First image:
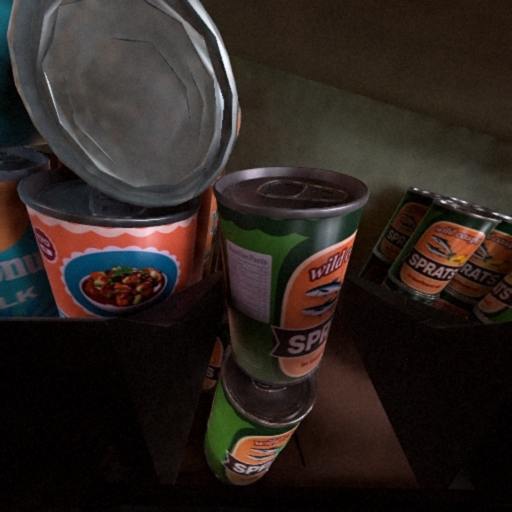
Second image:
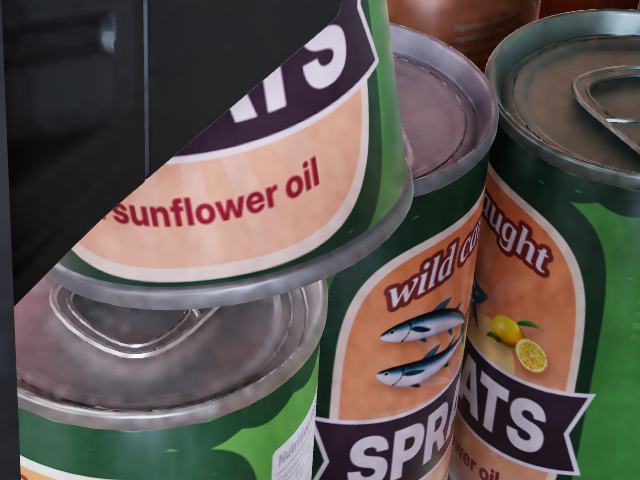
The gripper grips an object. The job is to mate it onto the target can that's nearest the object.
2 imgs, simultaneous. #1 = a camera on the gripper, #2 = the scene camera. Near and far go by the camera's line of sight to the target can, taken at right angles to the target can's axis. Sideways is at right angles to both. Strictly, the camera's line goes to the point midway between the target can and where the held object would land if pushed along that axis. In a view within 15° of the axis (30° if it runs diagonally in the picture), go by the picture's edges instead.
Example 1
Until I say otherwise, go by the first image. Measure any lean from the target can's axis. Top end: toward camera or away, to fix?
away
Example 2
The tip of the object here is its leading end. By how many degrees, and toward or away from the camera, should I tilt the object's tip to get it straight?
8 degrees, toward the camera.
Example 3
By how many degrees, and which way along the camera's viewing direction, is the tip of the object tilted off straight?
8° away from the camera
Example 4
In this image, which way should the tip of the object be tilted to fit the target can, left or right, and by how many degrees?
Left, 11 degrees
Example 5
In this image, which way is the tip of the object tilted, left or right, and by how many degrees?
Right, 11 degrees
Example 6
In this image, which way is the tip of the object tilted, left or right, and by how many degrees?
Right, 11 degrees
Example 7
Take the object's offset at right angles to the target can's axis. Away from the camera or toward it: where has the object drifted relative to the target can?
Away from it
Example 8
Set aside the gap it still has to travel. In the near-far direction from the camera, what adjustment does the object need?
Move it nearer the camera.
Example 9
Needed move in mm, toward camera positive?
13 mm
